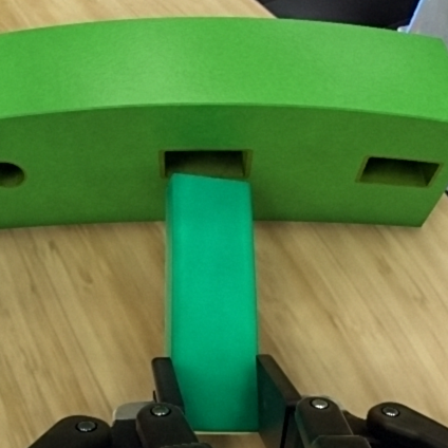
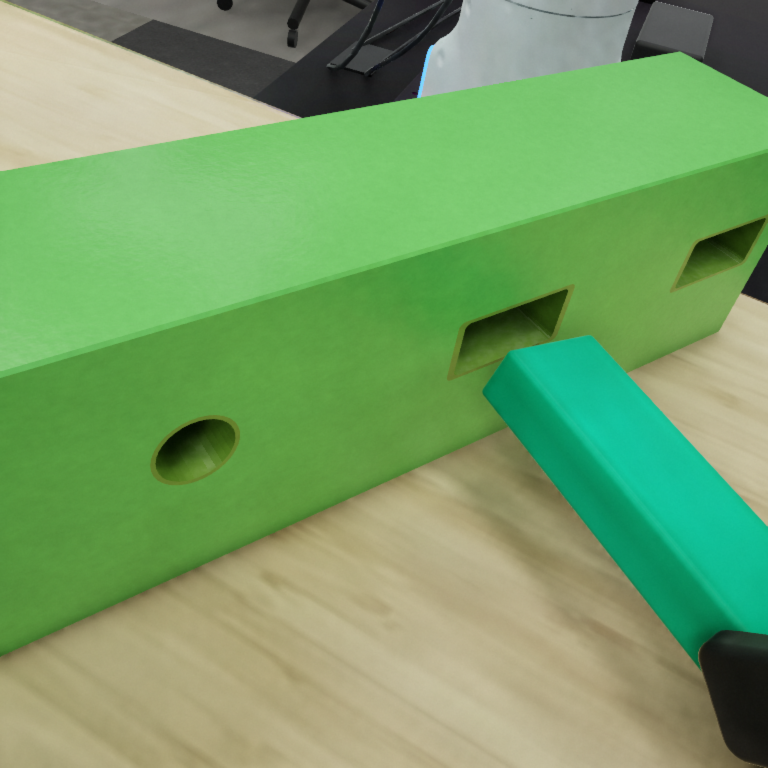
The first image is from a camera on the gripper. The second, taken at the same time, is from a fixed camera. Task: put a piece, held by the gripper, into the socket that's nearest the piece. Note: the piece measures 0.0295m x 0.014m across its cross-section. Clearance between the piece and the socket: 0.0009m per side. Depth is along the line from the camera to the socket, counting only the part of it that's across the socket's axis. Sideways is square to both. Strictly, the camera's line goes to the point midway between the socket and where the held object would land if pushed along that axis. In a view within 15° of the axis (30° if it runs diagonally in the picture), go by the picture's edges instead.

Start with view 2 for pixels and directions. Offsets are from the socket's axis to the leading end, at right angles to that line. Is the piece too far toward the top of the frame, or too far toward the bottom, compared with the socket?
Too far toward the bottom

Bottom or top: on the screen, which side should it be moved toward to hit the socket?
top

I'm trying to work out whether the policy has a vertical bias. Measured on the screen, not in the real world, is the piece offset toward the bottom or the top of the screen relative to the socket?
Bottom

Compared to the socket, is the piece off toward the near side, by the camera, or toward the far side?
Toward the far side, 1.6 mm.

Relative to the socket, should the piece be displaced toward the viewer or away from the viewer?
Toward the viewer

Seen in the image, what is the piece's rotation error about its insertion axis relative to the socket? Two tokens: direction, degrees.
clockwise 13.1

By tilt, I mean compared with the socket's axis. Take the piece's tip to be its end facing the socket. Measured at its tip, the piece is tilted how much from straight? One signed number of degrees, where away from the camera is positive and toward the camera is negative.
-5.0°

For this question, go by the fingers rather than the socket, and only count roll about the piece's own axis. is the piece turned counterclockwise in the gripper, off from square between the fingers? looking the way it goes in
no

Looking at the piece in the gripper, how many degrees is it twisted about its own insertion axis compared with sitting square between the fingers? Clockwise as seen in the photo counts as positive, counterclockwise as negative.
6.0°

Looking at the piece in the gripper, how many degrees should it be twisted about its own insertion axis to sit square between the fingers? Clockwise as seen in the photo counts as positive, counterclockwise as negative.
-6.0°

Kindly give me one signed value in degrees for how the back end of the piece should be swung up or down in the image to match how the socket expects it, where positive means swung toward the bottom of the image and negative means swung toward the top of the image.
-5.7°

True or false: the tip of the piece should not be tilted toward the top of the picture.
True

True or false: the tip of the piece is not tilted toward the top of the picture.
False
